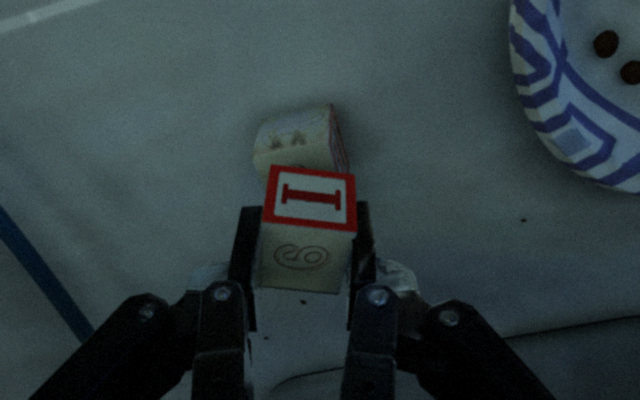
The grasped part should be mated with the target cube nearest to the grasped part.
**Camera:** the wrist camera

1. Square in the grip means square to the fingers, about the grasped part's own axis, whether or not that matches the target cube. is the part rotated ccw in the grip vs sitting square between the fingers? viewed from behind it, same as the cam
no
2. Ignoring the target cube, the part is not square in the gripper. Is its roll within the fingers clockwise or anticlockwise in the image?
Clockwise
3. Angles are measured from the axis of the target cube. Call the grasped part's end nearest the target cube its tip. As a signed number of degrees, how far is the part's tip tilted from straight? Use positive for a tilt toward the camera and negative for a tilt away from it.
+5.1°
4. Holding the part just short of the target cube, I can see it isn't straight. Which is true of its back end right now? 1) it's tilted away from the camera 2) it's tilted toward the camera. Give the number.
1
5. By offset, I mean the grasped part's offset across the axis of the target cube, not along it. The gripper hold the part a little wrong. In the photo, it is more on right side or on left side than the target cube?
Right side
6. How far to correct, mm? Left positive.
3 mm
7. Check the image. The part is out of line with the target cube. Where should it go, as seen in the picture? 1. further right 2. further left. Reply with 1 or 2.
2
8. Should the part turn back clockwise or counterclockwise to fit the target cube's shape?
counterclockwise
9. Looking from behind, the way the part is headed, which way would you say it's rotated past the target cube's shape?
Clockwise.
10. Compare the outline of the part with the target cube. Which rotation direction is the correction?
Counterclockwise
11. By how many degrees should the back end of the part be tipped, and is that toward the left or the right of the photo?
3.5°, toward the left.
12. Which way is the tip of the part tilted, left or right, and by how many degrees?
Left, 3.5 degrees
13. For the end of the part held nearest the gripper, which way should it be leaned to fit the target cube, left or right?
left
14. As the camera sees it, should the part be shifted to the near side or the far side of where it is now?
the near side
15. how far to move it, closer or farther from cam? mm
closer, 1 mm
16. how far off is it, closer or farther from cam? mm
farther, 1 mm
